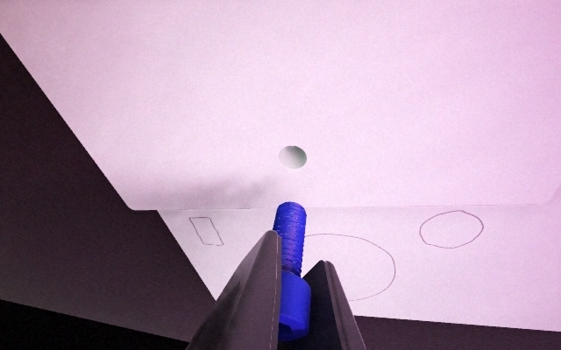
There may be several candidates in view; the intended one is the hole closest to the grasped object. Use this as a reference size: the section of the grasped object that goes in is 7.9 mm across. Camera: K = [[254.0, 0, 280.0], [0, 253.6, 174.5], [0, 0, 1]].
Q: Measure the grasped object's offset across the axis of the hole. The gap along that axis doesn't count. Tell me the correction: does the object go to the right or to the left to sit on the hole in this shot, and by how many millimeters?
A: To the left, 2.6 millimeters
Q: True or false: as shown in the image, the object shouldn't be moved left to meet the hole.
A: False
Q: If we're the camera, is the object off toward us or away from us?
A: away from us
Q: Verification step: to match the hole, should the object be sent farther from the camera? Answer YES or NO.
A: NO
